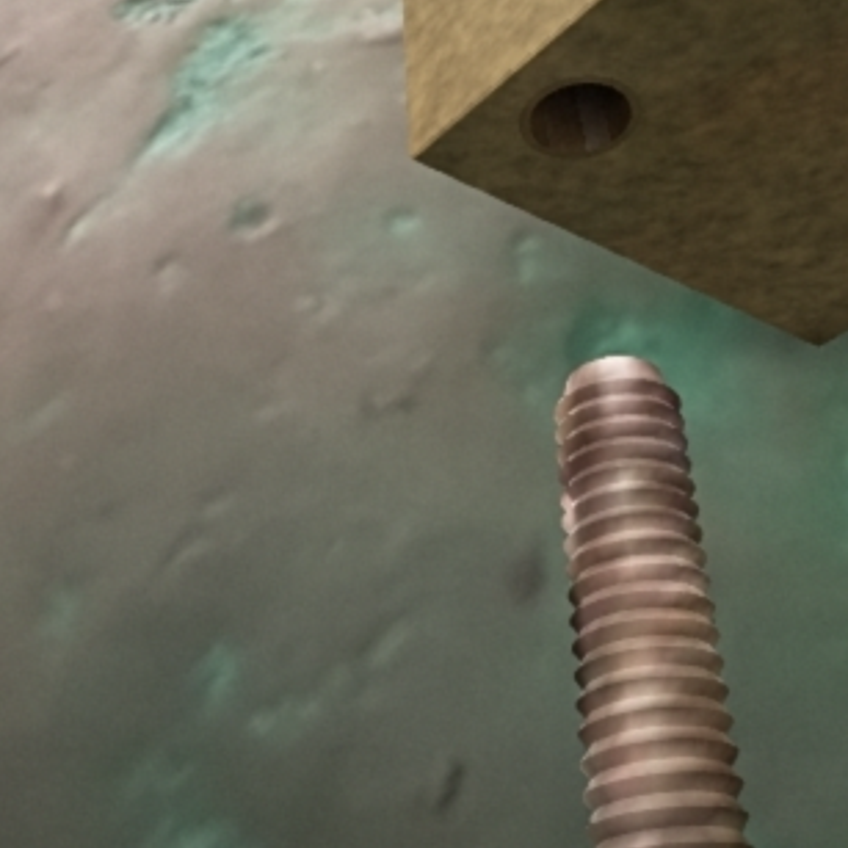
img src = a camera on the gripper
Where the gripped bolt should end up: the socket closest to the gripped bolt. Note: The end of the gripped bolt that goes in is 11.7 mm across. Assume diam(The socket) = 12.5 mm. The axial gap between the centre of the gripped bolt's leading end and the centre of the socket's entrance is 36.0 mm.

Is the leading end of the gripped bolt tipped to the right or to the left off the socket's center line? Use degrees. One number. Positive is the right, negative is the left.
3
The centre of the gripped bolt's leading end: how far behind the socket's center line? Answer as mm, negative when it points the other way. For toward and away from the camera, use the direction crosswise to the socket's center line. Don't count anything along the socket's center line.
-3.8
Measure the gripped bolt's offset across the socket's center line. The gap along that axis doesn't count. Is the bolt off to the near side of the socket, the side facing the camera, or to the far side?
near
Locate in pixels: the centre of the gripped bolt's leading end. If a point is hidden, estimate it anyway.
[614, 381]
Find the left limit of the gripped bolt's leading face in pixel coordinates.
[562, 388]
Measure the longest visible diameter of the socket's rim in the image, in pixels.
105 px
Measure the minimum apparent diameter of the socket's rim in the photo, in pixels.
68 px
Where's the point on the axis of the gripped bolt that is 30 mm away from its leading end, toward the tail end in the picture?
[659, 757]
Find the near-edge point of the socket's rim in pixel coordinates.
[574, 84]
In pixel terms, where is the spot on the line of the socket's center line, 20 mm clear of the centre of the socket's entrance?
[608, 257]
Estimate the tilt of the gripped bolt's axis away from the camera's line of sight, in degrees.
62 degrees
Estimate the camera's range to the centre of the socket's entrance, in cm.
12.7 cm
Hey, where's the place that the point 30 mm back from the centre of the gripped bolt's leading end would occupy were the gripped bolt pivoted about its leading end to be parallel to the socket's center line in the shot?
[683, 755]
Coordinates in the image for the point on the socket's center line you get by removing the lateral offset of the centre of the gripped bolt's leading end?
[635, 396]
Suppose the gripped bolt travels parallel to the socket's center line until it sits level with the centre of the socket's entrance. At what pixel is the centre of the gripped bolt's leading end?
[562, 101]
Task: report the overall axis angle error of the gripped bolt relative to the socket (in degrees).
4 degrees
